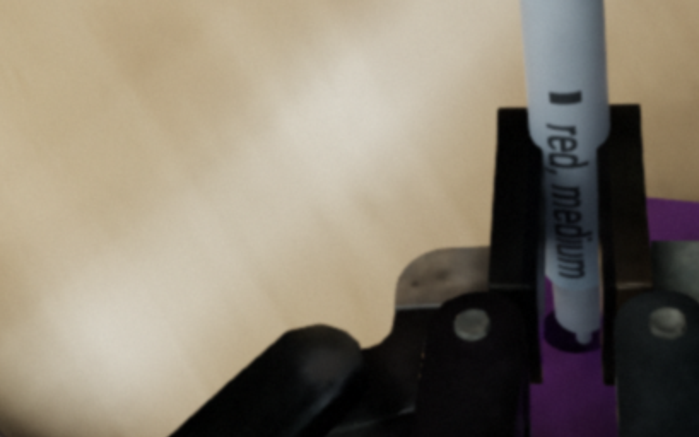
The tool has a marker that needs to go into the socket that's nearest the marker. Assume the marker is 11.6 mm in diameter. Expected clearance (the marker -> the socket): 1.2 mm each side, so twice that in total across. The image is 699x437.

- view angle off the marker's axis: 34.4 degrees
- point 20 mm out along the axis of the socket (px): [570, 236]
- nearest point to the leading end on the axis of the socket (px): [580, 325]

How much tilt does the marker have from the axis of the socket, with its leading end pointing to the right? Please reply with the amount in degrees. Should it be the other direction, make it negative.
-1.2
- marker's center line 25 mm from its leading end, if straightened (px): [572, 225]
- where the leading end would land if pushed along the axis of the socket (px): [584, 341]
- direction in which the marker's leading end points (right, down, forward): [0.11, 0.66, 0.75]
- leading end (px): [584, 340]

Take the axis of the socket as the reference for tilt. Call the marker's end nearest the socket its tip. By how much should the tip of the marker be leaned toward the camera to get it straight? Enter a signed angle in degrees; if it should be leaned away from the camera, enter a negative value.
14.6°

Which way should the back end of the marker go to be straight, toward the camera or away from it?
Away from the camera, by 14.6°.

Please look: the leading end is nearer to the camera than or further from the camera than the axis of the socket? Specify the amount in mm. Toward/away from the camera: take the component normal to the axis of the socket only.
4.1 mm nearer

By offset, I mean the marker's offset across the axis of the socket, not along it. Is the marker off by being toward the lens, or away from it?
Toward the lens, 4.1 mm.
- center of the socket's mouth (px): [580, 326]
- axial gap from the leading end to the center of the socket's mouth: 0.2 mm
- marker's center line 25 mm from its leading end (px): [578, 251]
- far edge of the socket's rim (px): [577, 302]
